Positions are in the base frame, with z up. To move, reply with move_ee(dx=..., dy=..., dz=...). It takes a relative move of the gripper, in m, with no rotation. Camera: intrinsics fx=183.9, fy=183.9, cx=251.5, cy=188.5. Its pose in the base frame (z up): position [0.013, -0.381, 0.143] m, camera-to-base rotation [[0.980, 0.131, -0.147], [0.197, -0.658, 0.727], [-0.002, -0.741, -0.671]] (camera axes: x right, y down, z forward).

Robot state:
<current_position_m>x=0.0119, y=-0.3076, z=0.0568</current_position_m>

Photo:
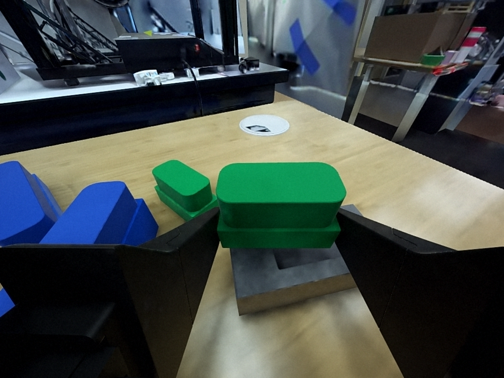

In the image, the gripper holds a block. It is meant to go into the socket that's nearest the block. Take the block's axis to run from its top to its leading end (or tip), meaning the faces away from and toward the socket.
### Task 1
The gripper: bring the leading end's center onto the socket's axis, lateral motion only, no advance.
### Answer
move_ee(dx=0.0293, dy=0.0062, dz=0.0000)
